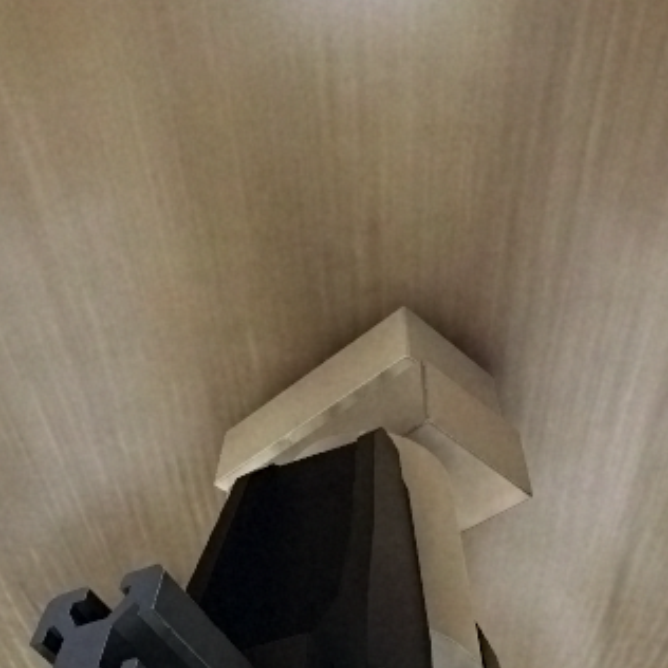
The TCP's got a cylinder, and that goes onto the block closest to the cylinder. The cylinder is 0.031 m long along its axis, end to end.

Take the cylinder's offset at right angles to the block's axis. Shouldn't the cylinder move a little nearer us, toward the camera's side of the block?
No

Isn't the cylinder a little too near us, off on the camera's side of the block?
Yes

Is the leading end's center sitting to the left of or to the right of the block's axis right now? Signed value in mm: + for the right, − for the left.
0.4

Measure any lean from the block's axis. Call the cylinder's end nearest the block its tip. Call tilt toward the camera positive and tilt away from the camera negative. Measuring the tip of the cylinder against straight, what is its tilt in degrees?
-7°

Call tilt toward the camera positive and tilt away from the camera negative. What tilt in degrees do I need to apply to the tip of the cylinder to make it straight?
+7°

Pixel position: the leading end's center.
[368, 492]

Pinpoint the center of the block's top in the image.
[365, 525]

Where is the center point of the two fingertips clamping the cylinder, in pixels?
[377, 537]

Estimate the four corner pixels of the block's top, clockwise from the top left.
[213, 550], [428, 419], [536, 497], [318, 605]

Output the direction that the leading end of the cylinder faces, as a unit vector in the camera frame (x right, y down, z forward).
[0.02, -0.45, 0.89]

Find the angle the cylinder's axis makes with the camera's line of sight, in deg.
49

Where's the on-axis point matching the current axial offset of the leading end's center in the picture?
[365, 562]

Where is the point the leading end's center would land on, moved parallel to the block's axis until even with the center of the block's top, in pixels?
[368, 455]

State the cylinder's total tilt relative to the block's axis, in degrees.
7
